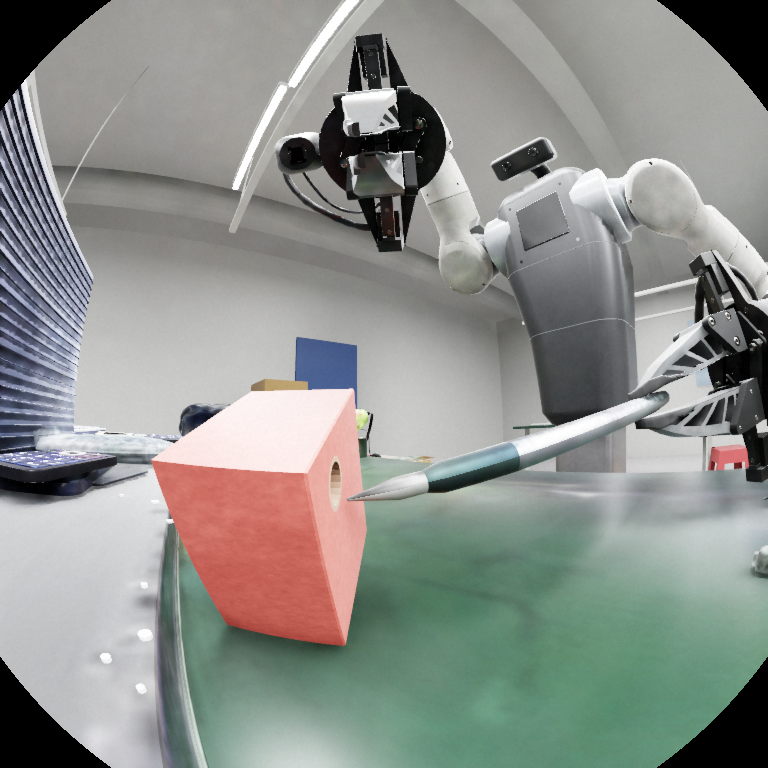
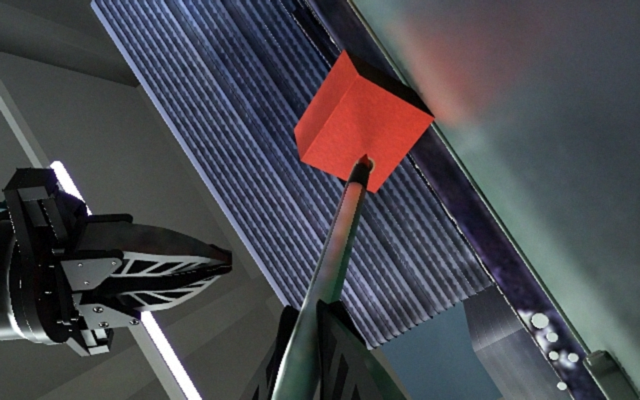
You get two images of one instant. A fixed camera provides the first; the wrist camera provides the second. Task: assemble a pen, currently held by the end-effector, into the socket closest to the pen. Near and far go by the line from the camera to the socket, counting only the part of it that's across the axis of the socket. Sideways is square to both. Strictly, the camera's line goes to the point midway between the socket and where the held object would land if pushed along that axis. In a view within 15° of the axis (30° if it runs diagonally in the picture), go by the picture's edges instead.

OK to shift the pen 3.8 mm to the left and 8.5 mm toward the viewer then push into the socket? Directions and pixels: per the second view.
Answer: No. That move goes the wrong way. Tilt the pen's back end 13° to the right and 19° away from the viewer, pivoting on its leading end. Move the pen 3.8 mm to the left and 8.5 mm away from the viewer. Then push it straight in.
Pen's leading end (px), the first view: x=347, y=499
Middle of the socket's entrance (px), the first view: x=335, y=483
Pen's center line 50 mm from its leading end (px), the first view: x=499, y=460
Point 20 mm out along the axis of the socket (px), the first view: x=418, y=483
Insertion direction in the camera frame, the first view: [-1.00, 0.03, 0.08]
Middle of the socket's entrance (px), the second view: x=364, y=166
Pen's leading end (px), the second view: x=366, y=154
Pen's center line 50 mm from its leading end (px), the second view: x=355, y=188
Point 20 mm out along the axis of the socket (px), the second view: x=372, y=186
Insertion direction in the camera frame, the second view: [-0.15, -0.61, 0.78]
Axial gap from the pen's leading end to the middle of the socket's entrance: 1.1 mm
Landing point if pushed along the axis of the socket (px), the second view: x=365, y=153
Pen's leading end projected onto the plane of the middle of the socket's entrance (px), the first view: x=342, y=499
